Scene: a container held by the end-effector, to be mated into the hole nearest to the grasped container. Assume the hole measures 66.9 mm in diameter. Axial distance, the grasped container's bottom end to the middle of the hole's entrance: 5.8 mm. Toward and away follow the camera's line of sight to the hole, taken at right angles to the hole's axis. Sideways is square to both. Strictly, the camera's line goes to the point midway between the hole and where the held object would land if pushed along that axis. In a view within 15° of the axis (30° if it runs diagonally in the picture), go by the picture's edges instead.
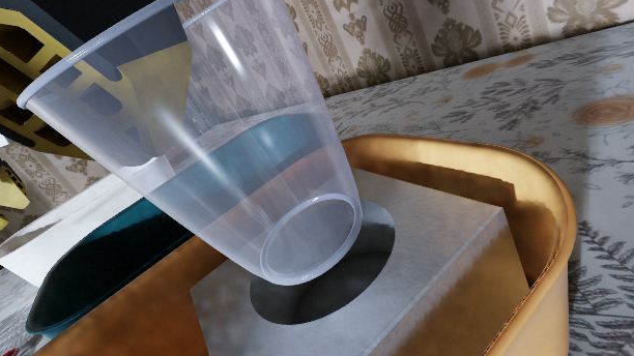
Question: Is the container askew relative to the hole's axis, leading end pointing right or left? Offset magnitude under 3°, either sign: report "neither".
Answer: right
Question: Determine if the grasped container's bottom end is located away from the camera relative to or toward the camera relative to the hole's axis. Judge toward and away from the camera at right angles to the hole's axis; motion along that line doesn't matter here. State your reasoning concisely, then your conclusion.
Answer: Leading end at (311, 236), hole at (319, 251)
Gap along the axis ≈ 5.8 mm
Pushed straight in, it lands at (317, 245)
Its miss has a component of 6.1 px away from the camera
Scale that way ≈ 1.35 px/mm
Offset = 6.1 / 1.35 = 4.5 mm
Final answer: away
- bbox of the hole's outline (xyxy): [250, 199, 395, 324]
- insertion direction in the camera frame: [0.44, 0.82, 0.37]
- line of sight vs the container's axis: 55°
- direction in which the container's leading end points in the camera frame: [0.48, 0.77, 0.42]
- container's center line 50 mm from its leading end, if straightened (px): (249, 138)
